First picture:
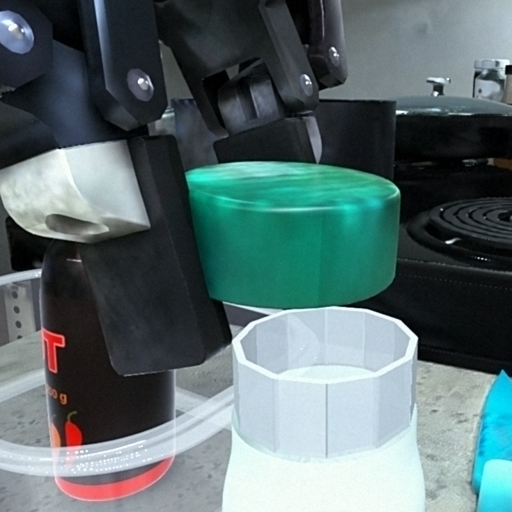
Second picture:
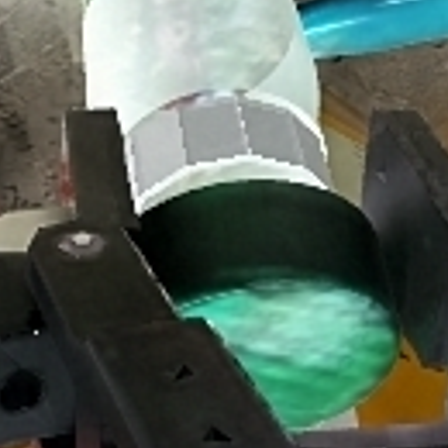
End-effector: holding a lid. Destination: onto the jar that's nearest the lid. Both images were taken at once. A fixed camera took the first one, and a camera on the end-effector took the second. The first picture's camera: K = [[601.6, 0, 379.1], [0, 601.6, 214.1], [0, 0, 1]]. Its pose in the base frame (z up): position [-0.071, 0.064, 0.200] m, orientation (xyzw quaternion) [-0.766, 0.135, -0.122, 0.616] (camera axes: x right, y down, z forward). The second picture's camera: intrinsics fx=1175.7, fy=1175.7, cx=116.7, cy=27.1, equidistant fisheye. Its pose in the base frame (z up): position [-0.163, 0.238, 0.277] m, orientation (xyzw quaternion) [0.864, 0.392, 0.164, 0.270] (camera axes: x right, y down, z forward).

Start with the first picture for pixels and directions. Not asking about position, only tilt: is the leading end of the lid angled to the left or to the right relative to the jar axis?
left
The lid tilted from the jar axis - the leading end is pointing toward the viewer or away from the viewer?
away
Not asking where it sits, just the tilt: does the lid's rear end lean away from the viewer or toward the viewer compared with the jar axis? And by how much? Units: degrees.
toward, 2 deg
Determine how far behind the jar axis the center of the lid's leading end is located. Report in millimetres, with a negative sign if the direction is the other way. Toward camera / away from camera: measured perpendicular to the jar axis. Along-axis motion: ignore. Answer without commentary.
2.5
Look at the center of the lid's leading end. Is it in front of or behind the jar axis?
behind
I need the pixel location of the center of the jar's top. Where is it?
(326, 339)
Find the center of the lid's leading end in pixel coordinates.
(287, 268)
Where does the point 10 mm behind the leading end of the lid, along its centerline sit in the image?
(290, 218)
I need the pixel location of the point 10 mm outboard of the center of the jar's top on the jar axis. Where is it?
(326, 291)
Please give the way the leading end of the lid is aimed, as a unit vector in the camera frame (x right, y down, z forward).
[-0.08, 0.97, 0.23]
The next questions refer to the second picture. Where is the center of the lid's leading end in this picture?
(240, 271)
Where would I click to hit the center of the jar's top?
(229, 238)
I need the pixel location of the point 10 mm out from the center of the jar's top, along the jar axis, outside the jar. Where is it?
(239, 285)
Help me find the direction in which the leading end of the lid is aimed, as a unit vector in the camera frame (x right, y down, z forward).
[-0.07, -0.65, 0.76]
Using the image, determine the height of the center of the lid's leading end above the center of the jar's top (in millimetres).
13.9 mm
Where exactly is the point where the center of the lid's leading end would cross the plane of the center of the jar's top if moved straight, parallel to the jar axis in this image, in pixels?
(226, 204)
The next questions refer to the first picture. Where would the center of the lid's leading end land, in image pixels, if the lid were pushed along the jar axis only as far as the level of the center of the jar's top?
(288, 335)
